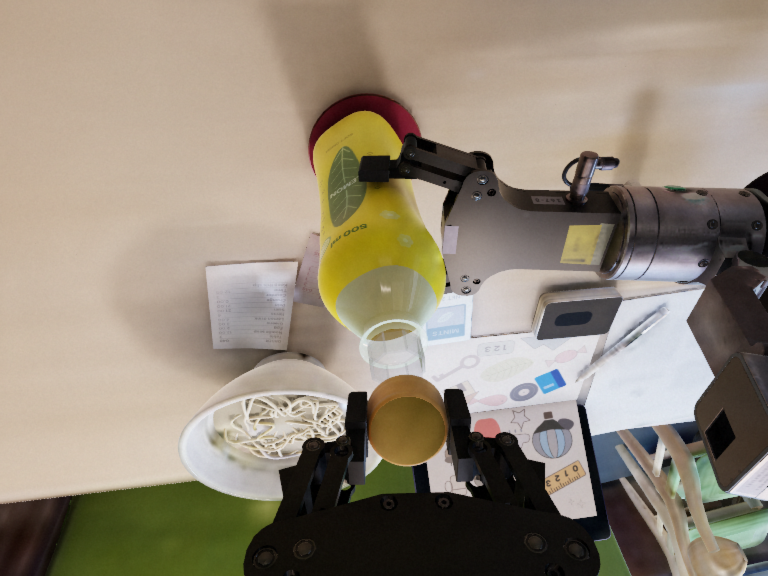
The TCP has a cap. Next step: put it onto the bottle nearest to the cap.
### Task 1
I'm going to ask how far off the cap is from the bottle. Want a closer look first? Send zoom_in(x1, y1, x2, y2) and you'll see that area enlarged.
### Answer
zoom_in(300, 330, 480, 510)
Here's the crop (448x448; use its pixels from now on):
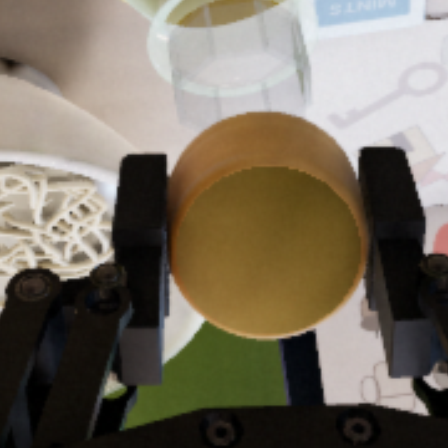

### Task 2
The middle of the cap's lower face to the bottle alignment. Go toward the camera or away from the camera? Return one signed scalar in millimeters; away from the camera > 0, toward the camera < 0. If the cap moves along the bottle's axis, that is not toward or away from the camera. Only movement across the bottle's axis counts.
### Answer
0

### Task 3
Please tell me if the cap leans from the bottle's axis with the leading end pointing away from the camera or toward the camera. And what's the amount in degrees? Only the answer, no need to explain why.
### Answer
away, 29°

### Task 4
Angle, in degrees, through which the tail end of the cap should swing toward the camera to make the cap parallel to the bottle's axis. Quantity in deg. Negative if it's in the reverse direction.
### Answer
-29

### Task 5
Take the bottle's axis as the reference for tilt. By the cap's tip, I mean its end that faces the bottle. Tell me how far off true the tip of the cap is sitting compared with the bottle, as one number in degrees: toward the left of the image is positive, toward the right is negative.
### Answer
-2°

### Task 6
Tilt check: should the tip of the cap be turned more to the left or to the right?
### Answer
left
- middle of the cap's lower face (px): (262, 200)
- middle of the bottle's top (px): (244, 96)
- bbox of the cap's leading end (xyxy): [166, 110, 359, 287]
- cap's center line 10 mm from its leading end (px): (266, 230)
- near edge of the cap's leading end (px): (248, 110)
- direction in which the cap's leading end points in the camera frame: [-0.01, -0.21, 0.98]
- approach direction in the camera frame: [-0.11, -0.65, 0.75]
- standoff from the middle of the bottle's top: 21 mm
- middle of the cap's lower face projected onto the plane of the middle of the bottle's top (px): (244, 97)
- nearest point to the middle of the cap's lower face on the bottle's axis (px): (262, 199)
